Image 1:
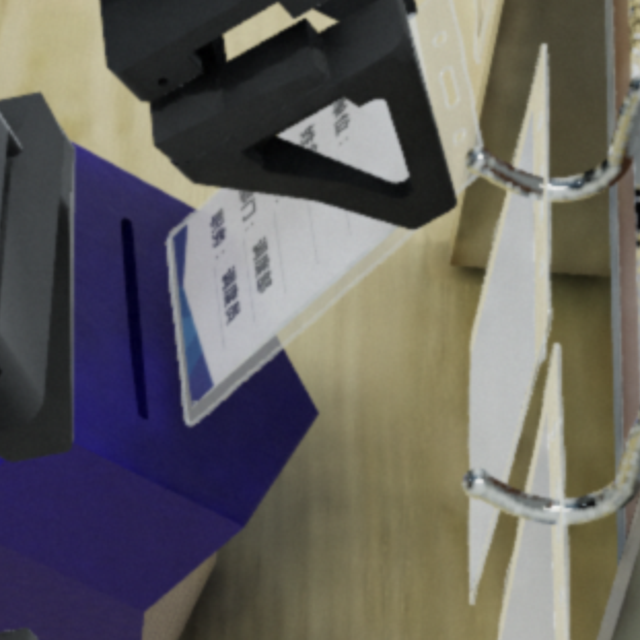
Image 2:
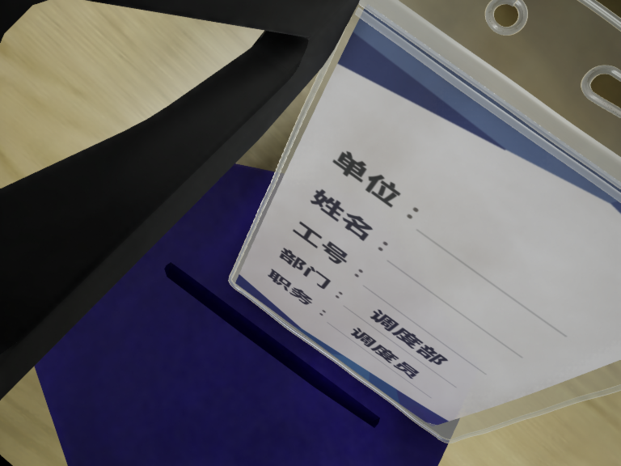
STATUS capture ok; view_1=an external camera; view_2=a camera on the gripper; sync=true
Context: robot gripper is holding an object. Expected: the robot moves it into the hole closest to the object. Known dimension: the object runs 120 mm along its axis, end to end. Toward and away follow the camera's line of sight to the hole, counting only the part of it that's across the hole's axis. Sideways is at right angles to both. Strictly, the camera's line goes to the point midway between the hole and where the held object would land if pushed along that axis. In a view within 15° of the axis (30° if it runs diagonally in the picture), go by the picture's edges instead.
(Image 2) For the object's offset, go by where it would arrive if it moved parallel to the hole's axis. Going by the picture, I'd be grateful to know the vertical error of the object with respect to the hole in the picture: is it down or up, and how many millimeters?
Down, 7 mm
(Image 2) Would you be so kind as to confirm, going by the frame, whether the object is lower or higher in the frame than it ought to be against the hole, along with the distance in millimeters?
Lower, 7 mm
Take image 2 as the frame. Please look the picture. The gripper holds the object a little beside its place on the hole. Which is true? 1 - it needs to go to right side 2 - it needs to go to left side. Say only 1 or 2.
2
